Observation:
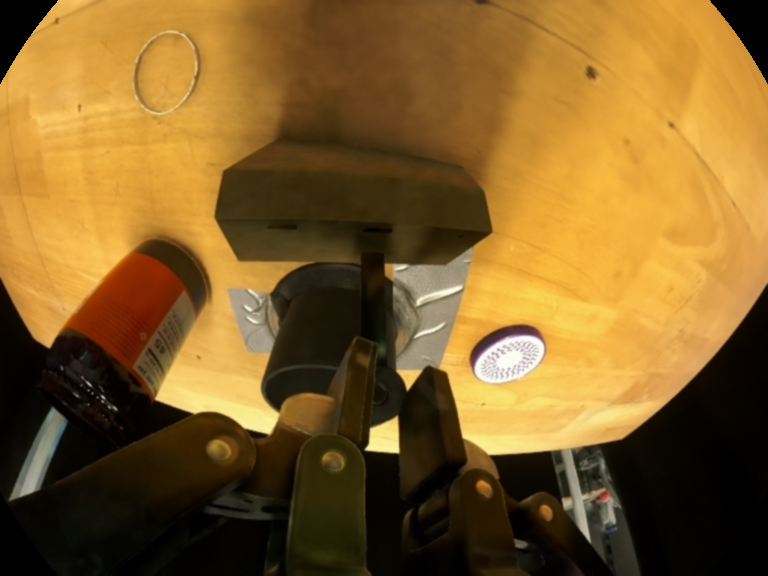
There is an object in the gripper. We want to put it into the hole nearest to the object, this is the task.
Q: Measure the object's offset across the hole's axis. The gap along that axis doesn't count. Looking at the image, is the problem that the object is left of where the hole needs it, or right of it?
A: It's left of it.
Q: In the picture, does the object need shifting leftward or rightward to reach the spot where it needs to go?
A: It needs shifting rightward.
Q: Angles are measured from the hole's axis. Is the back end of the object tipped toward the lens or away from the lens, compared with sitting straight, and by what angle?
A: Away from the lens, 5.9°
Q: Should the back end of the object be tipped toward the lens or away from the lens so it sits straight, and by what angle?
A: Toward the lens, 5.9°
